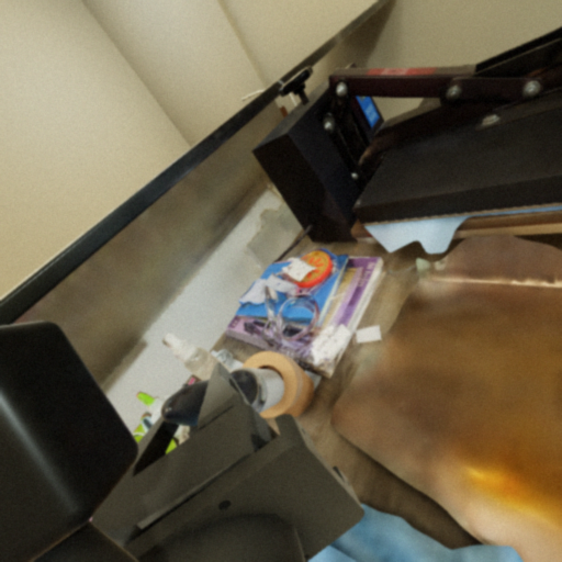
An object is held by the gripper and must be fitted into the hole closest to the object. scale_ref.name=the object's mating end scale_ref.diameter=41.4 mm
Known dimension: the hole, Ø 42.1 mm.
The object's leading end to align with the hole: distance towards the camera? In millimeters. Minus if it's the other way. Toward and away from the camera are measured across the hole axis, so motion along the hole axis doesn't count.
0
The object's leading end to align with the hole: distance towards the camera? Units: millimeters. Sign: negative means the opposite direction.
0
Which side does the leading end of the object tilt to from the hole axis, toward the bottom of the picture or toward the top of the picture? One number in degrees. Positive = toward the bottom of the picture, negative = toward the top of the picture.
+1
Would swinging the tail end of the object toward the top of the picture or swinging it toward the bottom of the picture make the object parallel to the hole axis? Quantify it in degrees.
1° down
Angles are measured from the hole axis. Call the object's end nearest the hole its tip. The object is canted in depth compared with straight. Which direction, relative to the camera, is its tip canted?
Away from the camera
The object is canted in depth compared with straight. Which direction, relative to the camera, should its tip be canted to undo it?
Toward the camera
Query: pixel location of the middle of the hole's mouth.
(266, 383)
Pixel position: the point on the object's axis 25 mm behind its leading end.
(262, 388)
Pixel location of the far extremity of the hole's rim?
(249, 388)
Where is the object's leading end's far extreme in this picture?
(250, 392)
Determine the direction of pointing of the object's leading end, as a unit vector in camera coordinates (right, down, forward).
[0.15, 0.33, 0.93]
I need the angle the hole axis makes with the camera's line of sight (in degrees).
16
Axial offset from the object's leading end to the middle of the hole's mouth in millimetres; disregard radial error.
Hard to tell from this far: probably 0 to 30 mm. A closer look would settle it.
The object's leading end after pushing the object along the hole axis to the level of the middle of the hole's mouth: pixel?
(267, 387)
